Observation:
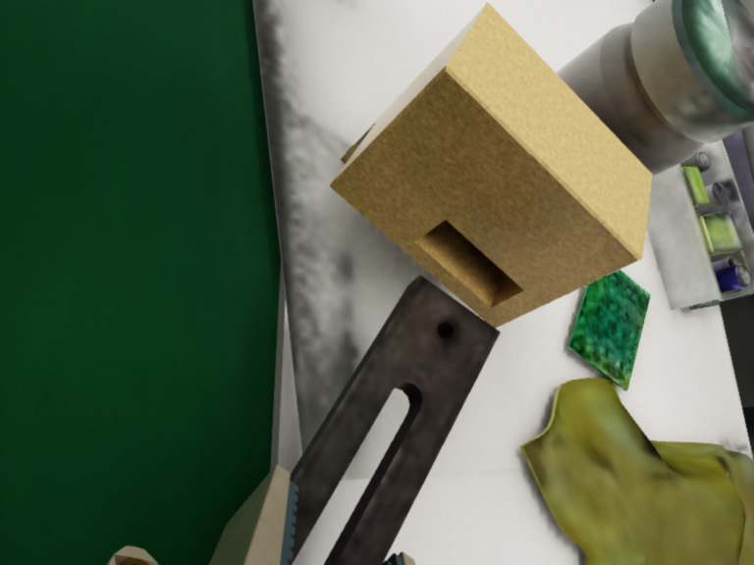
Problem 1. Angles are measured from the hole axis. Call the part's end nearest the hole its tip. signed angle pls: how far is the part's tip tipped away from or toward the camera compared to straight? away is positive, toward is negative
-13°
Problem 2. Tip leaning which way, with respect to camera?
Toward the camera.
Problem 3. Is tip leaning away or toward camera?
toward
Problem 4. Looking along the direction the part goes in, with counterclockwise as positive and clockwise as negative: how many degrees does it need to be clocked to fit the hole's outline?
-10°
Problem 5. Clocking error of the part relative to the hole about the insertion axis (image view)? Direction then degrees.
CCW 10 deg
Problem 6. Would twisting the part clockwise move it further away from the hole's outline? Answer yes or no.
No
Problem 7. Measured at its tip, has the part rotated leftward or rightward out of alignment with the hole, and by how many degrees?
Rightward, 7°
